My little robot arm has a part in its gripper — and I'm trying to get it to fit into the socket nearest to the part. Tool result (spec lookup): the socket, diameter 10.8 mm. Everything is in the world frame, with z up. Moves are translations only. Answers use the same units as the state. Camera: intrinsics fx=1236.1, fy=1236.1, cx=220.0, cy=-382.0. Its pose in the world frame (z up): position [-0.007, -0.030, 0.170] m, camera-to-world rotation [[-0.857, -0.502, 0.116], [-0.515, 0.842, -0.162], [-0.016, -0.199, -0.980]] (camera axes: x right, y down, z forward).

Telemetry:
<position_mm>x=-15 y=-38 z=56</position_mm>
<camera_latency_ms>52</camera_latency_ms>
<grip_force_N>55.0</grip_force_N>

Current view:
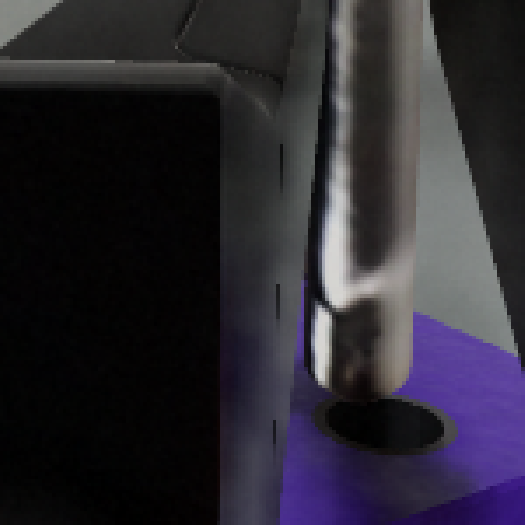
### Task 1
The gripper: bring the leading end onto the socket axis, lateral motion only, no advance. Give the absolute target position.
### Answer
x=-17 y=-39 z=57

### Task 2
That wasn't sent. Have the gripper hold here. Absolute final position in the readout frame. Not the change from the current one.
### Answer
x=-15 y=-38 z=56
